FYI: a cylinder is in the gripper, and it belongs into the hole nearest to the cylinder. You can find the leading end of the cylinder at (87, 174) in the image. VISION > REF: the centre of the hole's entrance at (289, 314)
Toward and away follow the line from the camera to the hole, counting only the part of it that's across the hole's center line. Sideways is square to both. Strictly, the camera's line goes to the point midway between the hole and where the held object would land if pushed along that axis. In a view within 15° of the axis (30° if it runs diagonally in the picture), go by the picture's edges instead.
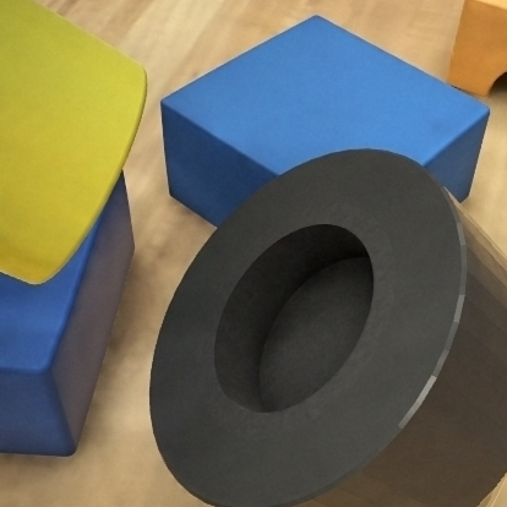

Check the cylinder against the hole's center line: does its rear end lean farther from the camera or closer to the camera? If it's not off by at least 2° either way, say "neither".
farther
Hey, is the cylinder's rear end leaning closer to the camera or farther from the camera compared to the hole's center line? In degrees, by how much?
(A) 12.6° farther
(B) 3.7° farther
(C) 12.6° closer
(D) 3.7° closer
A
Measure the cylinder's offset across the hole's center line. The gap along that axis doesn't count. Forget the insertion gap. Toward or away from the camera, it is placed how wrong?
Too far away from the camera
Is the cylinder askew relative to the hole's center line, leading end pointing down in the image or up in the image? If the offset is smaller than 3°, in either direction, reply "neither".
up
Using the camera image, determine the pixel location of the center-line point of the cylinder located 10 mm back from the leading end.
(25, 143)
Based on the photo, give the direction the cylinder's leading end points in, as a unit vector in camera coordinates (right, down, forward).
[0.73, 0.37, 0.57]
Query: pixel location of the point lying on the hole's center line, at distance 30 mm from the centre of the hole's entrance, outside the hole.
(176, 238)
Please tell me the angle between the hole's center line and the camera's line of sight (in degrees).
48.9
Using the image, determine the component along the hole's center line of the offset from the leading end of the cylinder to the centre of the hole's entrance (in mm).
45.2
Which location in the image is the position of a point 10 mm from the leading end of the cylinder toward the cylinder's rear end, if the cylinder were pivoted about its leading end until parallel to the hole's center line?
(34, 138)
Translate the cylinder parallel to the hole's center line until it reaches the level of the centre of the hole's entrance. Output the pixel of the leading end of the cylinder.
(270, 298)
